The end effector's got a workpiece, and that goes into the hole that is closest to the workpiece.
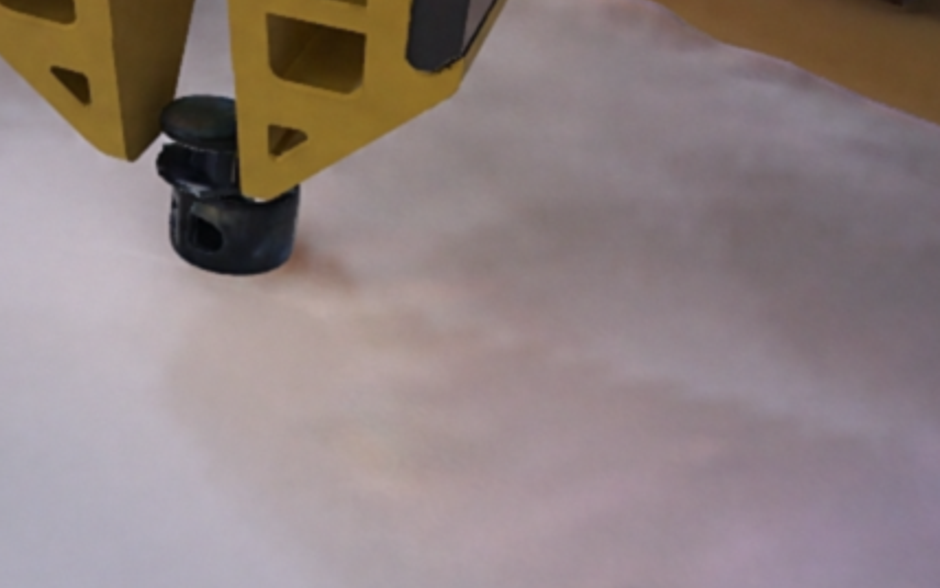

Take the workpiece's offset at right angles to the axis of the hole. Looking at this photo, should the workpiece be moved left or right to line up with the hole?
It should be moved right.

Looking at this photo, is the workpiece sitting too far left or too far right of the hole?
It's sitting too far left.

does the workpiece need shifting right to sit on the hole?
yes

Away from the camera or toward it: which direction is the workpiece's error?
Toward the camera.

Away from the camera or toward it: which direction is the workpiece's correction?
Away from the camera.
